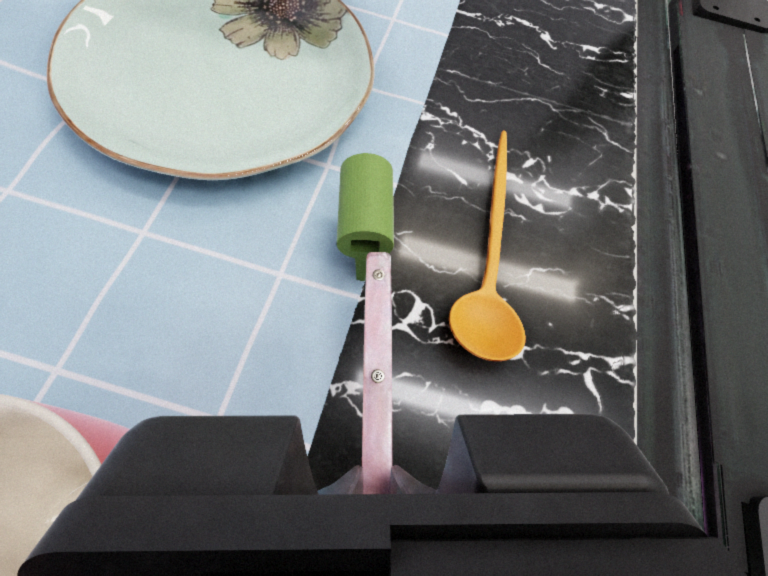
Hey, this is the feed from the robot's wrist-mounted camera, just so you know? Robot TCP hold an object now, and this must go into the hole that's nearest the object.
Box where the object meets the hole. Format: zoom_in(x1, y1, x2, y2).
zoom_in(330, 230, 440, 340)
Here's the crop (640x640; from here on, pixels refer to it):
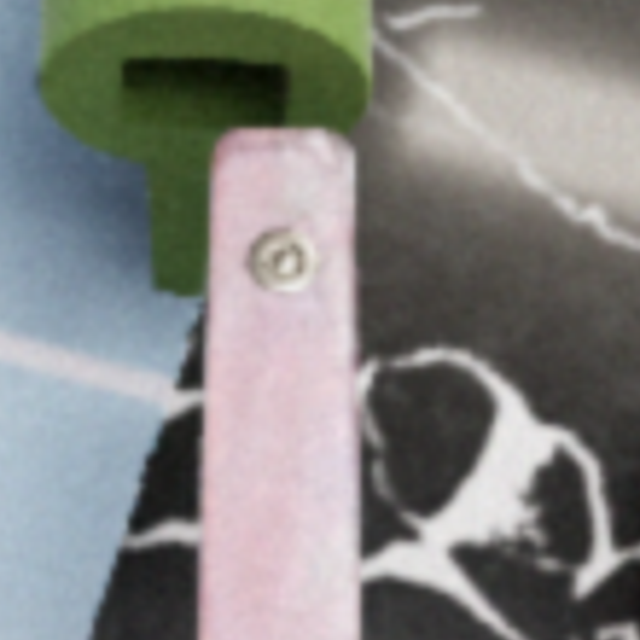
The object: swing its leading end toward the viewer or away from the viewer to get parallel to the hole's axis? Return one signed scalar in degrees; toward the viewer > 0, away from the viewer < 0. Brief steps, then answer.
Leading end at (281, 148)
30 mm back along its center line: (279, 495)
If it were straight, that would be at (280, 495)
The difference has a component of 0.2 px toward the viewer
At about 4.57 px/mm, that's 0.2 / 4.57 = 0.0 mm
Its rear end leans asin(0.0 / 30) = 0° that way
=> 0
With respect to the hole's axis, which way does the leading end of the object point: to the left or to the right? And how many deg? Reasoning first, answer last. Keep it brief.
Leading end at (281, 148)
30 mm back along its center line: (279, 495)
If it were straight, that would be at (280, 495)
The difference has a component of 0.6 px to the left
At about 13.14 px/mm, that's 0.6 / 13.14 = 0.0 mm
Its rear end leans asin(0.0 / 30) = 0° that way
=> 0 degrees
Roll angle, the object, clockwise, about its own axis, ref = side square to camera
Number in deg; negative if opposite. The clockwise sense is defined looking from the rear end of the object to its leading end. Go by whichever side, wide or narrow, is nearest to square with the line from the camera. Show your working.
Across its leading end, its midline runs from (215, 146) to (347, 150)
Square to the camera, that would run from (215, 147) to (347, 148)
So it's rolled about 2° clockwise
=> 2
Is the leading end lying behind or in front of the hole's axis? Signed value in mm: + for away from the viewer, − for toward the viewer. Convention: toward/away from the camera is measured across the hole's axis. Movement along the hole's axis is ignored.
-3.6
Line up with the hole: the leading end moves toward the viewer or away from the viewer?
away
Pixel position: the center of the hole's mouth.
(205, 94)
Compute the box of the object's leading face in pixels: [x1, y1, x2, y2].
[215, 120, 351, 175]
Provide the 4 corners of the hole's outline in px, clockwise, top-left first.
(122, 54), (295, 62), (283, 132), (119, 124)
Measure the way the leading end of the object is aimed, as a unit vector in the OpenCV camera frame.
[0.00, -0.91, 0.41]
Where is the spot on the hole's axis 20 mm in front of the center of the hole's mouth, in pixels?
(201, 311)
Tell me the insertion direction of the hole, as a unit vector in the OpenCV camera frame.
[0.00, -0.91, 0.41]
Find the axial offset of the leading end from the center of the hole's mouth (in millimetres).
7.0 mm
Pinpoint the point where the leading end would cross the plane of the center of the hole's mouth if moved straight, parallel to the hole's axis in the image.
(282, 73)
